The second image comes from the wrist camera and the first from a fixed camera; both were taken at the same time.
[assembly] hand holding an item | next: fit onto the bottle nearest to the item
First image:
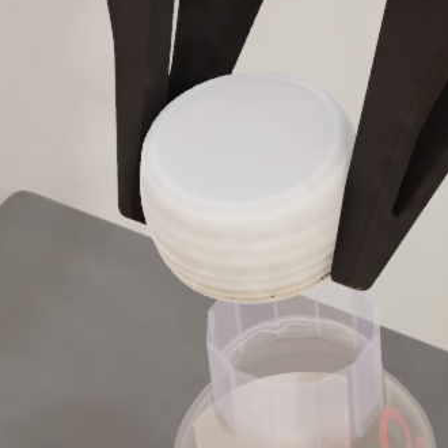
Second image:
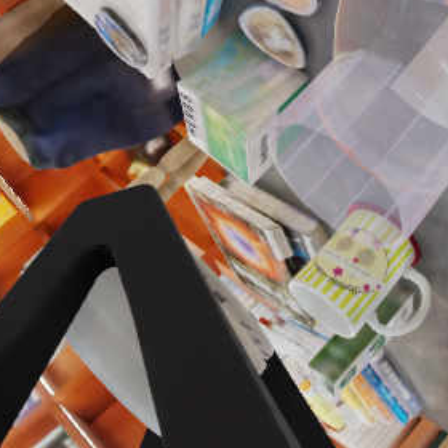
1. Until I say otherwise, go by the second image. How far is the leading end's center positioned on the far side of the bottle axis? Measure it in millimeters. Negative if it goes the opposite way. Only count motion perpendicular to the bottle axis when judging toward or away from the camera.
2.3

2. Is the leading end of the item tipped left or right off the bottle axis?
Right

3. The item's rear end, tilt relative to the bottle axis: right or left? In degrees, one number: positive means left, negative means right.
3

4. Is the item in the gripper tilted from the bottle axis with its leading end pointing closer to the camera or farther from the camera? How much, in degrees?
Closer, 1 degree

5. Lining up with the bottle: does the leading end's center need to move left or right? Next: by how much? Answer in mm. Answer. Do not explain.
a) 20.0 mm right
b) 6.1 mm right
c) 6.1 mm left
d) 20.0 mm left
b

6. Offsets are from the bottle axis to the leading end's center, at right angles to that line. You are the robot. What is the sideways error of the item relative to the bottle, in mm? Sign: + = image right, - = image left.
-6.1 mm

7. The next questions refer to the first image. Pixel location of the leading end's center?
(259, 230)

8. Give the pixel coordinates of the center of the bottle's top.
(292, 323)

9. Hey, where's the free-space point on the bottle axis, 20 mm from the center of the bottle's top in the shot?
(286, 253)

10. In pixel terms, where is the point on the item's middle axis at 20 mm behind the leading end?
(248, 155)

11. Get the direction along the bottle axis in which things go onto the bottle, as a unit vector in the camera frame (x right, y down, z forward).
[0.15, 0.68, 0.71]

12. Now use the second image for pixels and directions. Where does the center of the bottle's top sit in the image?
(334, 187)

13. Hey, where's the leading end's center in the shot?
(201, 281)

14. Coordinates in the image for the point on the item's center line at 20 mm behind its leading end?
(120, 352)

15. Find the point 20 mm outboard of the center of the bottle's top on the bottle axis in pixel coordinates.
(267, 260)

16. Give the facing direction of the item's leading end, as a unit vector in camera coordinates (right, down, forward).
[0.74, -0.59, 0.32]

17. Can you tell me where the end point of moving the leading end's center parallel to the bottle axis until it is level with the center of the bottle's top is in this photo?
(309, 170)

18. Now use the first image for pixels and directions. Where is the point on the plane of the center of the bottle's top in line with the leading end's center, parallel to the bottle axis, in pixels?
(270, 341)
